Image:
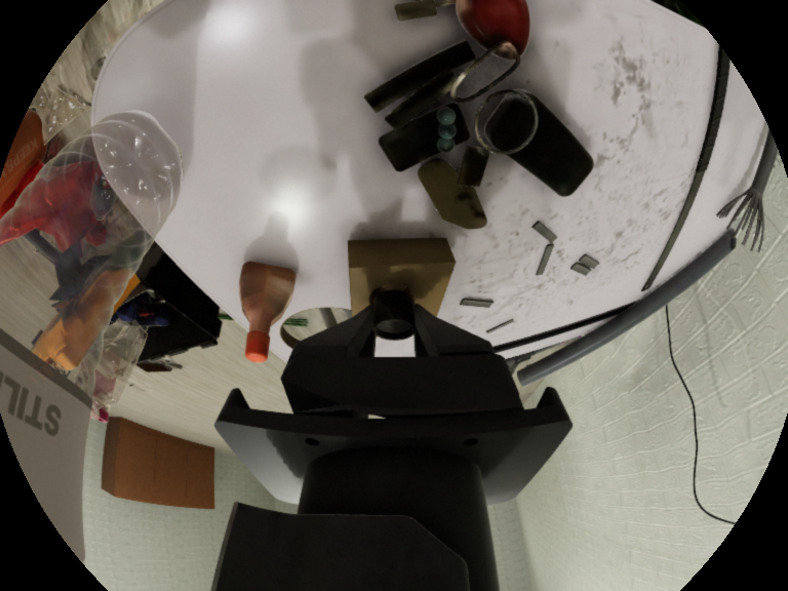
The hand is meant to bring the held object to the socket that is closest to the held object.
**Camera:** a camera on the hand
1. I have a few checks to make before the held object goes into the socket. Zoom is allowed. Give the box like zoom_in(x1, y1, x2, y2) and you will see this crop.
zoom_in(350, 240, 460, 350)
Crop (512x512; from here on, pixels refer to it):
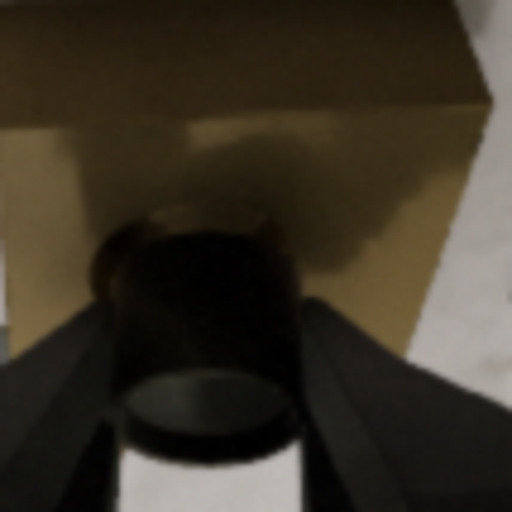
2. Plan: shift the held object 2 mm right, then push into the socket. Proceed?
No. That move goes the wrong way. Swing the held object's tail end 8 deg right, pivoting on its leading end. Move the held object 2 mm left. Then guide it straight in.
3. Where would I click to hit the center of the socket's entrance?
[192, 270]
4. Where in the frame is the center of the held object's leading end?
[207, 287]
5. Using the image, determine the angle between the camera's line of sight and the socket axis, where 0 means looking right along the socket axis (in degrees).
54 deg
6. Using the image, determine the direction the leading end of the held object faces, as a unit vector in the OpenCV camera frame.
[0.00, -0.81, 0.59]
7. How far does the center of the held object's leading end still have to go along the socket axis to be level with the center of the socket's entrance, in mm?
3 mm
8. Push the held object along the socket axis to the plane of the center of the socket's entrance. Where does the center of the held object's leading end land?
[204, 271]
